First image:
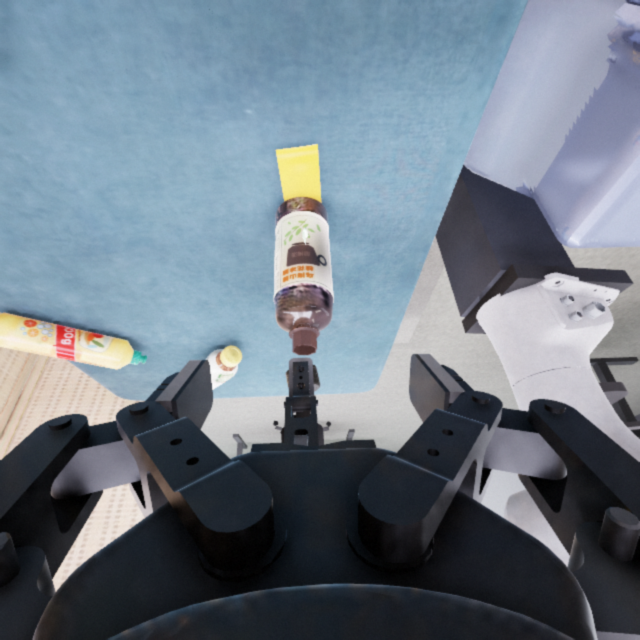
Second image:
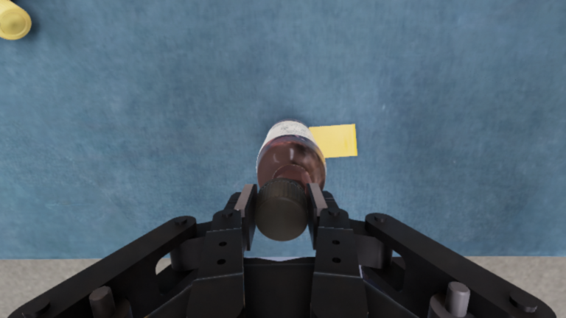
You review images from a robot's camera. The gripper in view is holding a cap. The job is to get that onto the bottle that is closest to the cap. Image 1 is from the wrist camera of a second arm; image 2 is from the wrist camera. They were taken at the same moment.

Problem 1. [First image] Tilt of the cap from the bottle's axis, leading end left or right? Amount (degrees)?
11° left
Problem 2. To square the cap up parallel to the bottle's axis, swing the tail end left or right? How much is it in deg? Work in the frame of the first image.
11° left
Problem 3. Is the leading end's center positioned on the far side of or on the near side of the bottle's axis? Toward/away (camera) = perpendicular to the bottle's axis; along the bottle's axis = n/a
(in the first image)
far side
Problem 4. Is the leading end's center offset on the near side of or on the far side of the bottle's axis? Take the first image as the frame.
far side
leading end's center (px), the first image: (301, 371)
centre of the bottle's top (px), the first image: (304, 350)
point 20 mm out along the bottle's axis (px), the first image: (304, 368)
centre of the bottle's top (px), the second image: (291, 193)
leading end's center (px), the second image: (281, 200)
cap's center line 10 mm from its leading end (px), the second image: (281, 210)
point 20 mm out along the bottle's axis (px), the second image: (292, 206)
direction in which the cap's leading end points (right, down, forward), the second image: [0.01, -0.42, 0.91]
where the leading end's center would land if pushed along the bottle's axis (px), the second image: (282, 188)
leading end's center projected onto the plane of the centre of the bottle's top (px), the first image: (300, 353)
